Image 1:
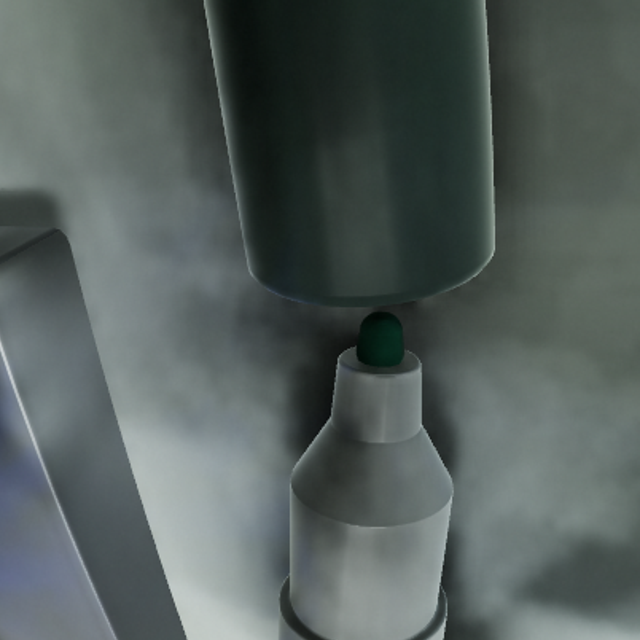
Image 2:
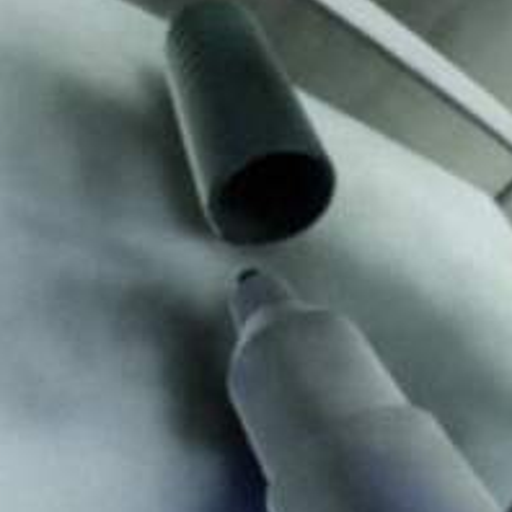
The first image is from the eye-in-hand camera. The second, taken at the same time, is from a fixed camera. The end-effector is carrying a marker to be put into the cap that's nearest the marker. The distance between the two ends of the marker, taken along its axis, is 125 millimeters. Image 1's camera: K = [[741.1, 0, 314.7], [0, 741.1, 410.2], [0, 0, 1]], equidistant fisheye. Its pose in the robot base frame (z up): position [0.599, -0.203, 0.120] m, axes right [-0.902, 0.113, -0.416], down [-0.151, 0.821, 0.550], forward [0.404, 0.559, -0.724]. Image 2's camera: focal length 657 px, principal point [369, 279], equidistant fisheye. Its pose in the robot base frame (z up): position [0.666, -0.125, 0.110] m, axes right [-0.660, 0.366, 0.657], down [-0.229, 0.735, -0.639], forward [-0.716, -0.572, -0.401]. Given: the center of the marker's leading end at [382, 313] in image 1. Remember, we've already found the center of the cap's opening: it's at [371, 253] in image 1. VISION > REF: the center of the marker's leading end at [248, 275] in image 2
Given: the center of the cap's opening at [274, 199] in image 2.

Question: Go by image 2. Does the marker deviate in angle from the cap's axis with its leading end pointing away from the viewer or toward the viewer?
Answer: Away
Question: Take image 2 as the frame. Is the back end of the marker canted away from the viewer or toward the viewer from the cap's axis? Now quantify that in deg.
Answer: Toward, 10°
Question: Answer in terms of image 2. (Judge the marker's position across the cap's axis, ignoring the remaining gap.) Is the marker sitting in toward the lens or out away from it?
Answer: out
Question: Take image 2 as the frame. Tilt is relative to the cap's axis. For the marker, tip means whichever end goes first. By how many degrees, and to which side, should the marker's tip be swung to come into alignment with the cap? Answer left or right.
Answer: 6 degrees, right
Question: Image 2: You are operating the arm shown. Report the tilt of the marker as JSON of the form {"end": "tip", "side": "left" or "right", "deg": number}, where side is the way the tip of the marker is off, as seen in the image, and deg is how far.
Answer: {"end": "tip", "side": "left", "deg": 6}
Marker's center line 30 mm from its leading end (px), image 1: [363, 596]
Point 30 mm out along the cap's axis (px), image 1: [394, 558]
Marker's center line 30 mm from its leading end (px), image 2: [353, 469]
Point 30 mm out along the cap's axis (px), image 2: [358, 400]
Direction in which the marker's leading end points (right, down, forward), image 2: [-0.44, -0.59, 0.68]
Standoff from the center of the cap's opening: 0.008 m
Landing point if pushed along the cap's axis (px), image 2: [232, 228]
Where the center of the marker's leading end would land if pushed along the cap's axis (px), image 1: [374, 219]
